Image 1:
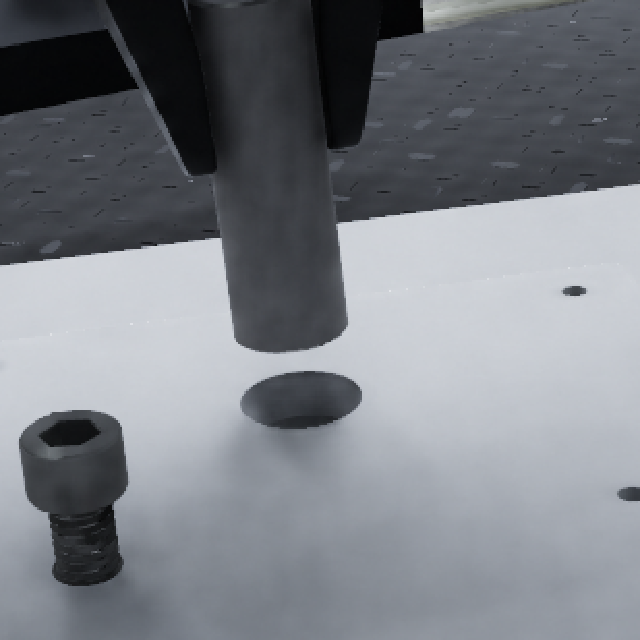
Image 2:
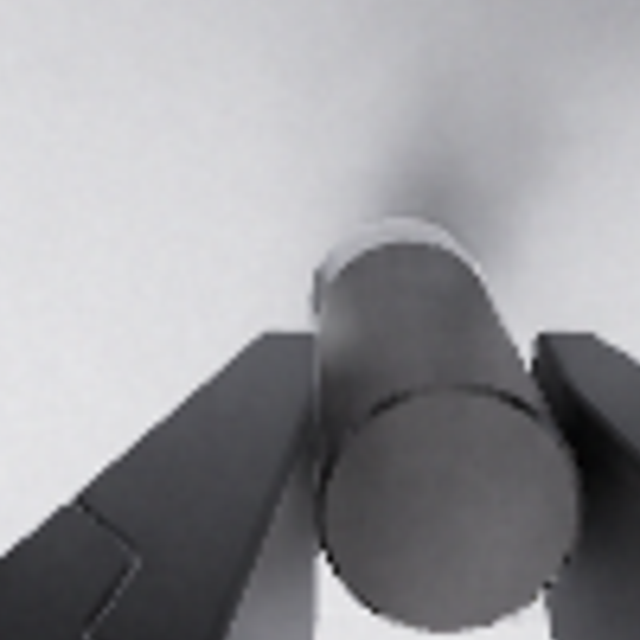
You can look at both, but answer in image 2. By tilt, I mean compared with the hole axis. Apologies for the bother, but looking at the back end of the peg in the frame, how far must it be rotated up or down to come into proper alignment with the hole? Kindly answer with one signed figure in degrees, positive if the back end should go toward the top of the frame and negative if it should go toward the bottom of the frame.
+4°
